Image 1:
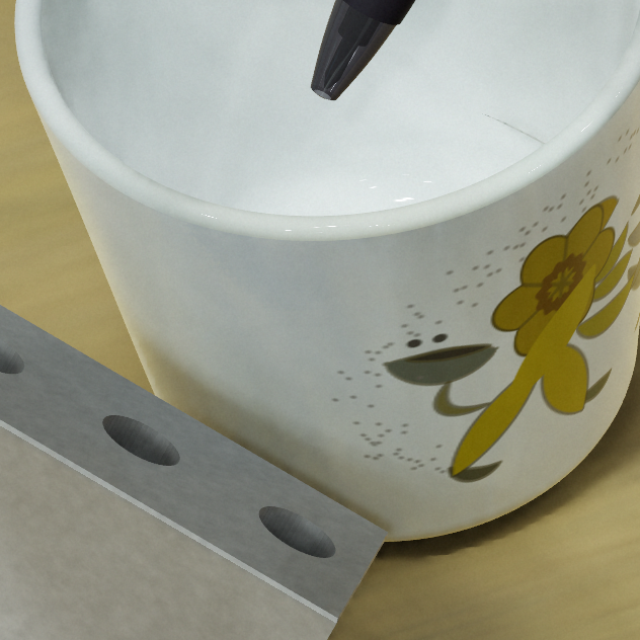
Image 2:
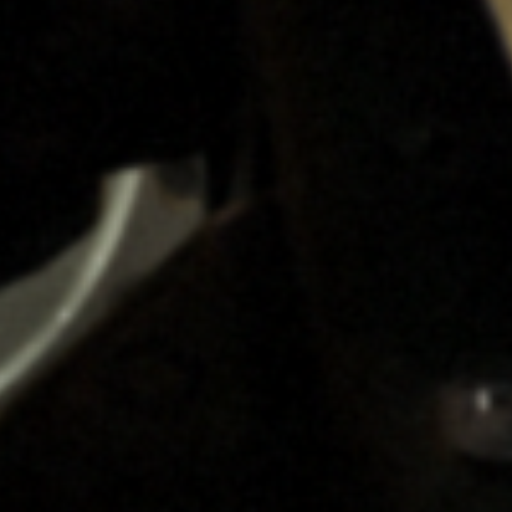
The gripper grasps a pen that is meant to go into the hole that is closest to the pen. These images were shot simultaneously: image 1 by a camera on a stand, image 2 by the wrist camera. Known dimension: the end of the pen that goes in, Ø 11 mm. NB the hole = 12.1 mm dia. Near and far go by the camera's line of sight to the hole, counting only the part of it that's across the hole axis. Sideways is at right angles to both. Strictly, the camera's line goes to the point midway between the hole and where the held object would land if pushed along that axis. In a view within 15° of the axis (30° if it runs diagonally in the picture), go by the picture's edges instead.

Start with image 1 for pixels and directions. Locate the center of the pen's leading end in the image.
[322, 94]

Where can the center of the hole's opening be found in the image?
[141, 440]

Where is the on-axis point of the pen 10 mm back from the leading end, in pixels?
[355, 31]

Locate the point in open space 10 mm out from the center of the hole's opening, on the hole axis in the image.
[174, 381]

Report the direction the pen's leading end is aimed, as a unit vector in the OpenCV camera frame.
[-0.44, 0.82, 0.38]

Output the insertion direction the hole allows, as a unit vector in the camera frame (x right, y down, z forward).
[-0.46, 0.81, 0.36]

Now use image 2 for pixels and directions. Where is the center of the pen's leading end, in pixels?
[175, 197]

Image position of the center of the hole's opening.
[146, 308]

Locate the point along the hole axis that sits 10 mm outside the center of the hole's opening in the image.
[155, 290]

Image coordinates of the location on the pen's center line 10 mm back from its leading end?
[187, 173]

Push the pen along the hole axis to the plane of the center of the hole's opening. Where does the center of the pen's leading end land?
[123, 311]

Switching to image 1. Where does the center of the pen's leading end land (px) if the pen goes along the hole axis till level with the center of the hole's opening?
[137, 427]

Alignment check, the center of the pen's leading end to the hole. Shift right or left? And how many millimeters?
Right, 1.4 mm

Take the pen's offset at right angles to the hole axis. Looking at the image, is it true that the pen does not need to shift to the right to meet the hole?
No

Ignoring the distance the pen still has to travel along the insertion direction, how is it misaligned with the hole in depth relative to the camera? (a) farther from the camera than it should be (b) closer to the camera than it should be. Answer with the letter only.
a

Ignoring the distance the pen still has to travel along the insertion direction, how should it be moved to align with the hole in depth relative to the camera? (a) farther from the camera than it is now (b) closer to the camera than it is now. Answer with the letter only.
b

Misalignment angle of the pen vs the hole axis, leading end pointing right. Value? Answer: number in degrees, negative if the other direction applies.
1.3

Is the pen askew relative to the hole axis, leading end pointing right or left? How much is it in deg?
Right, 1.3°

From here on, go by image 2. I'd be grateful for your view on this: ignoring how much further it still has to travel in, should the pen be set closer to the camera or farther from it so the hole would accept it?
farther
